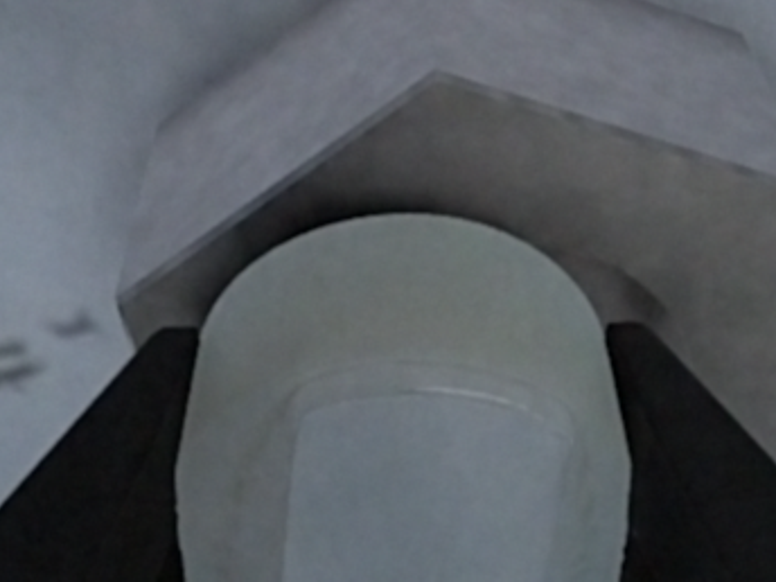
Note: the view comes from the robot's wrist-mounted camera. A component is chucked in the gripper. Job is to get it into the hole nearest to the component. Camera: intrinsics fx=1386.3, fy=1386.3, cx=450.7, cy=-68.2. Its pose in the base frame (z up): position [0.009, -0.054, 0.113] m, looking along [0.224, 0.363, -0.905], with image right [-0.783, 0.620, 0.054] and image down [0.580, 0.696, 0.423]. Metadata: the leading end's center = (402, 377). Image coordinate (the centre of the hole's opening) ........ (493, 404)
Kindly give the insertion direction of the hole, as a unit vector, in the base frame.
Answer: [0.00, 0.00, -1.00]
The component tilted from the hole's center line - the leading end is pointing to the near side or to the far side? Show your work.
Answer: Leading end at (402, 377)
10 mm back along its center line: (403, 482)
If it were straight, that would be at (405, 479)
The difference has a component of 3.3 px to the far side
At about 10.5 px/mm, that's 3.3 / 10.5 = 0.3 mm
Its tail end leans asin(0.3 / 10) = 2° that way, so its leading end points to the near side
Final answer: Near side
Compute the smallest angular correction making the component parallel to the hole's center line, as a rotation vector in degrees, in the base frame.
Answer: [1, -2, 0]
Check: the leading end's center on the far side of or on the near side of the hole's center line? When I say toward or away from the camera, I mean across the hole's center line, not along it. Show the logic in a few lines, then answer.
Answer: Leading end at (402, 377), hole at (493, 404)
Gap along the axis ≈ 5.1 mm
Pushed straight in, it lands at (400, 332)
Its miss has a component of 79.3 px to the near side
Scale that way ≈ 9.47 px/mm
Offset = 79.3 / 9.47 = 8.4 mm
Final answer: Near side
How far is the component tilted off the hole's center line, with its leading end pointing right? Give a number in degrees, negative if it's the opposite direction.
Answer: 1
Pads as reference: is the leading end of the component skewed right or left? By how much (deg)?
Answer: 0°
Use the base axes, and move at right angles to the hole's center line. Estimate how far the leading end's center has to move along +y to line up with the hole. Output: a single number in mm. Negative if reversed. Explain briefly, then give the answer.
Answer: Move right ≈ 7.1 mm, along [-0.82, 0.58, 0.00]
Move to the far side ≈ 8.4 mm, along [0.58, 0.82, 0.00]
y: 7.1 × 0.58 + 8.4 × 0.82 = 11.0 mm
Final answer: 11.0
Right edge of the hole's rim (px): (694, 387)
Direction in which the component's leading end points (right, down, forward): [-0.04, -0.45, 0.89]
